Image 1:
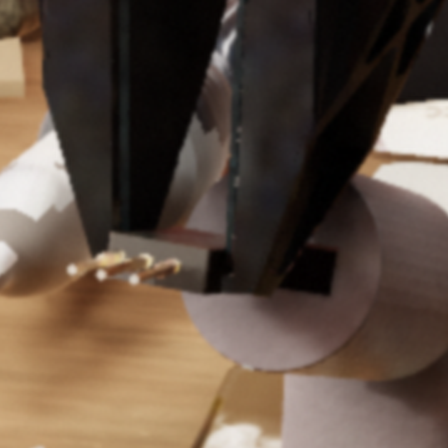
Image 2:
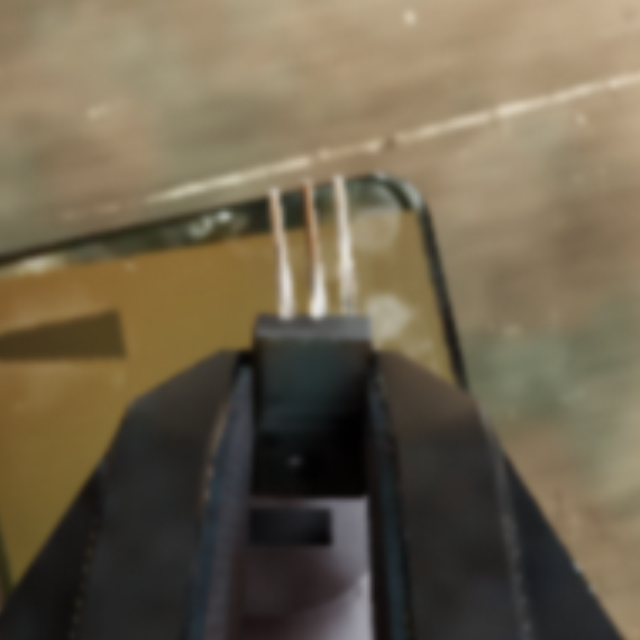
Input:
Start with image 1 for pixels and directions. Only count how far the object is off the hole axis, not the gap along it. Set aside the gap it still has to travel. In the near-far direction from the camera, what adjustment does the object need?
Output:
Move it nearer the camera.
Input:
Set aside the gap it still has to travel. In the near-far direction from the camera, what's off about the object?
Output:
It's too far from the camera.
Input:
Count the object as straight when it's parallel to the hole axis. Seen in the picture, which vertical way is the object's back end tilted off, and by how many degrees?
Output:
Down, 6.5°
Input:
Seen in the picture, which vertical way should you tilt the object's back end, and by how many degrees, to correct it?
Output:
Up, 6.5°
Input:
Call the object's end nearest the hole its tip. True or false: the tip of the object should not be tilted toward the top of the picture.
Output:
True
